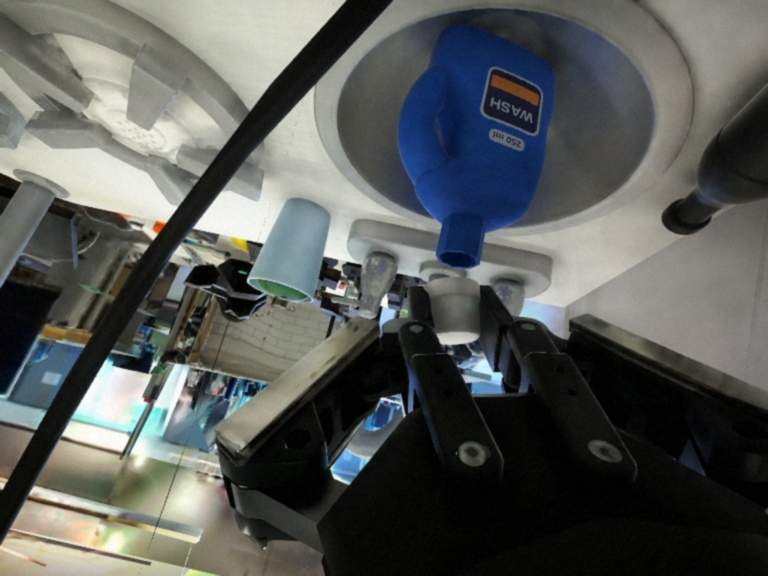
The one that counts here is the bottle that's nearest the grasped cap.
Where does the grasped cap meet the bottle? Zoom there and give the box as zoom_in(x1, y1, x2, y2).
zoom_in(400, 220, 550, 370)
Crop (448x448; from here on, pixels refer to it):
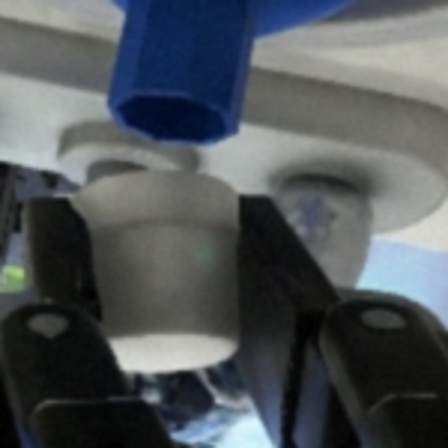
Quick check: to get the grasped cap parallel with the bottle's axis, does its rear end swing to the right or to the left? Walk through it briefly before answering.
Leading end at x=150, y=204
20 mm back along its center line: x=160, y=334
If it were straight, that would be at x=126, y=333
The difference has a component of 34.0 px to the right
At about 7.16 px/mm, that's 34.0 / 7.16 = 4.7 mm
Its rear end leans asin(4.7 / 20) = 14° that way, so its leading end points to the left
Final answer: left
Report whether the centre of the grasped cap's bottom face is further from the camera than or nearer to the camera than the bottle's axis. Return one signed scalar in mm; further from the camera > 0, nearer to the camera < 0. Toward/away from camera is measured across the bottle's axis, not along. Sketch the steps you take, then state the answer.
Leading end at x=150, y=204, bottle at x=171, y=119
Gap along the axis ≈ 14.2 mm
Pushed straight on, it lands at x=167, y=117
Its miss has a component of 1.0 px nearer to the camera
Scale that way ≈ 2.71 px/mm
Offset = 1.0 / 2.71 = 0.4 mm
Final answer: -0.4
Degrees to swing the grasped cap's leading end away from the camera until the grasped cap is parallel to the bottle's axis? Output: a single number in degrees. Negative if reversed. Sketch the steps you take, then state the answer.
If it were straight, the grasped cap would be seen about 70° from end-on
It's seen about 67° from end-on
Its rear end leans 70 - 67 = 3° nearer to the camera, so its leading end points further from the camera
Final answer: -3
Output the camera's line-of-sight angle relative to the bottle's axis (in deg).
66
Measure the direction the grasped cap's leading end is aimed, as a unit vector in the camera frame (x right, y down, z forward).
[0.00, -0.92, 0.39]
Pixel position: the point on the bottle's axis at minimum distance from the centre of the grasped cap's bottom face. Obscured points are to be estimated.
x=155, y=205
